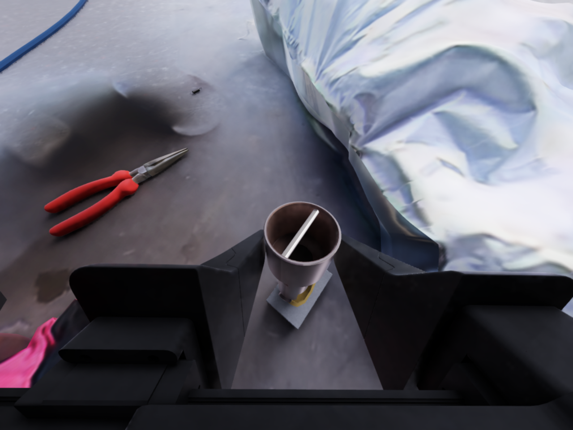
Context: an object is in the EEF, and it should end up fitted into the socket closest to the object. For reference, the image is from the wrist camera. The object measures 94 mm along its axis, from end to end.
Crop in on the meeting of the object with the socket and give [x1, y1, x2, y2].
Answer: [240, 210, 410, 380]
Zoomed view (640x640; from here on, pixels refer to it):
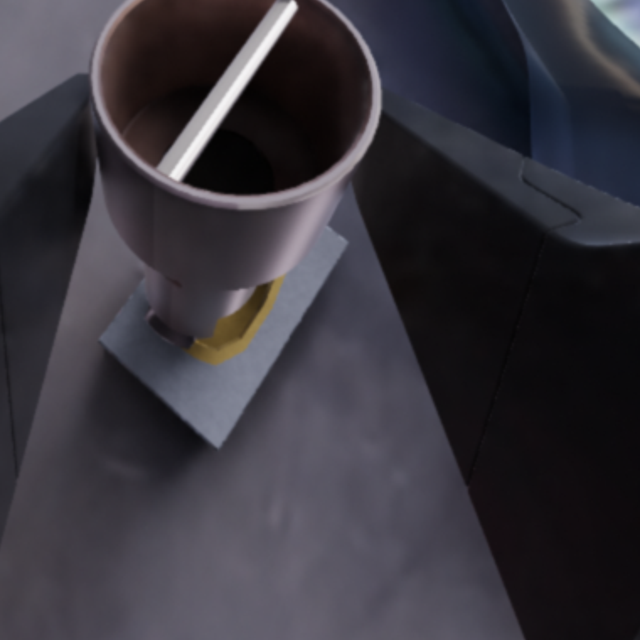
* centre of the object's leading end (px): (198, 280)
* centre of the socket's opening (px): (226, 277)
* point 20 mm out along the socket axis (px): (230, 274)
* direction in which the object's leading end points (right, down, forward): [-0.03, 0.65, 0.76]
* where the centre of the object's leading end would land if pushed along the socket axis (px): (198, 281)

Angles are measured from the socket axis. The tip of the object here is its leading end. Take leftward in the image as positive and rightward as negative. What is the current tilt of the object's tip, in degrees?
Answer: 3°

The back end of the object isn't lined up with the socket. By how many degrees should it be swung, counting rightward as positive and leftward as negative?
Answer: -3°

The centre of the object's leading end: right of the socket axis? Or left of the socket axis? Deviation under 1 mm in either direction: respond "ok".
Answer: left

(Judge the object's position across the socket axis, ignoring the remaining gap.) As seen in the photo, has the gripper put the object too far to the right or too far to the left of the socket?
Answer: It has put it too far to the left.

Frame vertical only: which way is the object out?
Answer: Toward the bottom

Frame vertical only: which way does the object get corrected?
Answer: Toward the top

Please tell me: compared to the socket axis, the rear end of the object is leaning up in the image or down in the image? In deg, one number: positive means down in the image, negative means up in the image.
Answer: -16

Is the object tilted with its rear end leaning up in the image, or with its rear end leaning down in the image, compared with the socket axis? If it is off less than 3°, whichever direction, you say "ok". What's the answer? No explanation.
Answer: up
